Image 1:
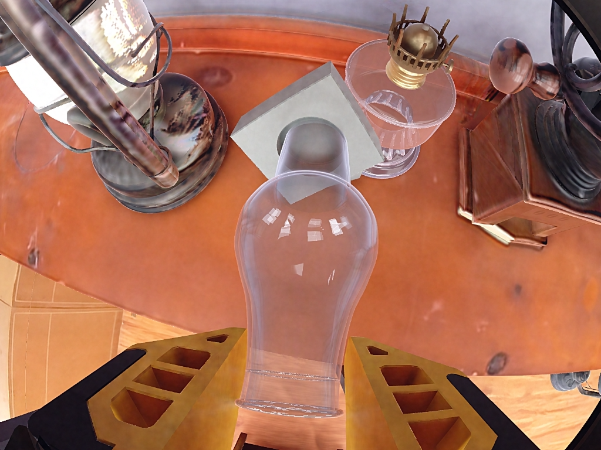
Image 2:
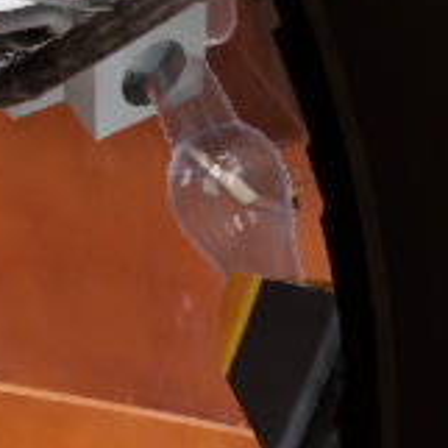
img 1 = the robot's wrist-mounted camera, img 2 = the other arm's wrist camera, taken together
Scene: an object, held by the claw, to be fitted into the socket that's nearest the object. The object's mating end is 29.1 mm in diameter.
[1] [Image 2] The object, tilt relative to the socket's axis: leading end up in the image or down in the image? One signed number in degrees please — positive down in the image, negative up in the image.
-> -13

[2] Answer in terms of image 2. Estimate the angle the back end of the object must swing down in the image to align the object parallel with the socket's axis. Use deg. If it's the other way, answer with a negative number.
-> -13

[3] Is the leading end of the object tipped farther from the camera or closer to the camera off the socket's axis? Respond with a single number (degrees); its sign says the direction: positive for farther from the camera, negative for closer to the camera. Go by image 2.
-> -6
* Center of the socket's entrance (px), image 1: (311, 148)
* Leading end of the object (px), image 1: (315, 143)
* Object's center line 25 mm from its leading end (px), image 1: (312, 187)
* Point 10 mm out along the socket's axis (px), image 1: (310, 159)
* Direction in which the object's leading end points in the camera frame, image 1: [0.09, -0.85, 0.52]
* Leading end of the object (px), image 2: (176, 74)
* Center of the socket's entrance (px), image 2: (154, 73)
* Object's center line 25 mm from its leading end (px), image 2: (203, 132)
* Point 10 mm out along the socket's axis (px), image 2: (168, 91)
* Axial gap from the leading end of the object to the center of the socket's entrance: 7.4 mm
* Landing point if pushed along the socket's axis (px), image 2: (165, 61)
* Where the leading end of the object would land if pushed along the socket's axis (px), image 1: (316, 136)

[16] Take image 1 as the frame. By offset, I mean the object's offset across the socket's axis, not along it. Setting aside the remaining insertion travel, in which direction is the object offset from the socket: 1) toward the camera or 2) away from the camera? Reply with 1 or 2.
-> 1
